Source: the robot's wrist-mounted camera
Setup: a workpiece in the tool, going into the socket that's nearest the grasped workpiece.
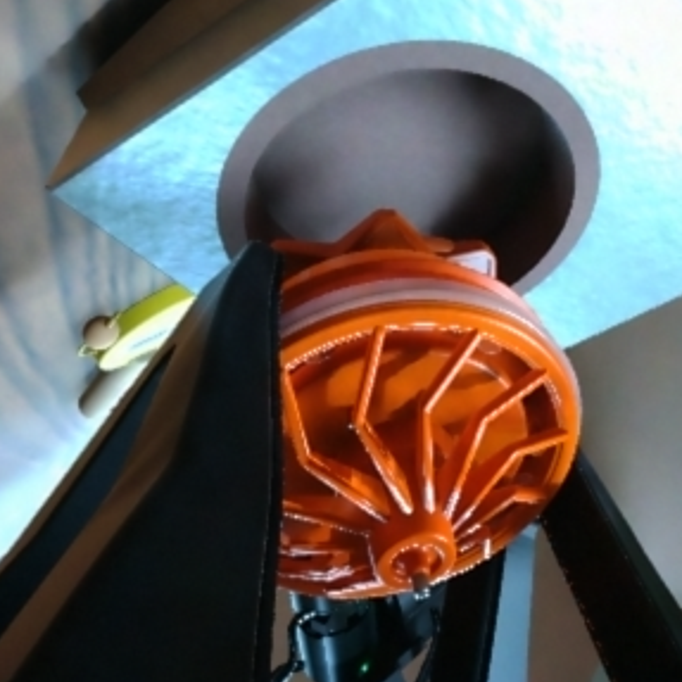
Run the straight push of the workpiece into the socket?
Not yet. Swing the workpiece's tail end 5 degrees left and 14 degrees farther from the camera, pivoting on its leading end. Shift the workpiece 10.8 mm right and 13.8 mm closer to the camera. Then guide it straight in.
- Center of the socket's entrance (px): (414, 218)
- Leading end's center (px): (370, 348)
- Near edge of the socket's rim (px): (397, 70)
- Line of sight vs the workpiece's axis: 40 degrees
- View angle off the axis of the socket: 43 degrees
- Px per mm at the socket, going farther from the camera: 4.4
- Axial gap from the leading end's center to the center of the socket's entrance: 14.1 mm
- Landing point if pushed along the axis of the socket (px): (363, 283)
